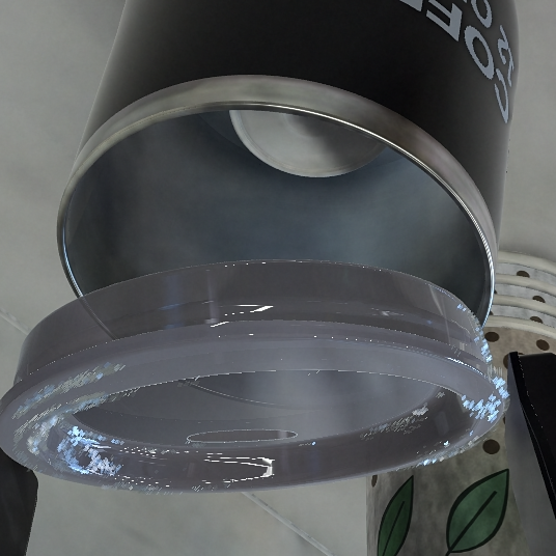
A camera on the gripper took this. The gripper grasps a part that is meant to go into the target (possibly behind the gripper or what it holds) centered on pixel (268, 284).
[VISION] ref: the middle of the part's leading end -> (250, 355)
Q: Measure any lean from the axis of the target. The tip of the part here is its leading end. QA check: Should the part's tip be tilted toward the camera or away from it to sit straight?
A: The tip should be tilted 16.4° away from the camera.
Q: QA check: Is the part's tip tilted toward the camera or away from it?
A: The tip is tilted 16.4° toward the camera.
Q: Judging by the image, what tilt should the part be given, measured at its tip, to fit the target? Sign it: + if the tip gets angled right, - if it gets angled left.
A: 14.9°
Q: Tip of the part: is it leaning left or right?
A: Left.
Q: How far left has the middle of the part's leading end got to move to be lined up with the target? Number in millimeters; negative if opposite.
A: -0.6
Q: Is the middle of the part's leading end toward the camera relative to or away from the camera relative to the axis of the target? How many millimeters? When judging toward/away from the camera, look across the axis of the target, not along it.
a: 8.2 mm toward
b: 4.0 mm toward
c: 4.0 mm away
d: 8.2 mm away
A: b
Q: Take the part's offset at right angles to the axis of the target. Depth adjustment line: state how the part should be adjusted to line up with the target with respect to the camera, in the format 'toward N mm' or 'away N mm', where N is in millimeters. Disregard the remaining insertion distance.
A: away 4.0 mm
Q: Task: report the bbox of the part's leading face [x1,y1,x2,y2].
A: [20, 256, 479, 417]
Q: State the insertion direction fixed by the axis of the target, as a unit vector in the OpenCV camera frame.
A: [0.17, -0.77, 0.62]
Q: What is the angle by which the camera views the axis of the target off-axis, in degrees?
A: 48.5°
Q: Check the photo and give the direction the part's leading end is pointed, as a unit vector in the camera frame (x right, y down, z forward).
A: [-0.06, -0.93, 0.36]
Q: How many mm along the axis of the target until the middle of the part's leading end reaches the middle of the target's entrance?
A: 19.4 mm
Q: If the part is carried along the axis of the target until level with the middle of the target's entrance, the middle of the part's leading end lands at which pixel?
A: (268, 269)
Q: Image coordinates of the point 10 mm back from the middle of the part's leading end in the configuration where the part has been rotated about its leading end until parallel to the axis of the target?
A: (240, 404)
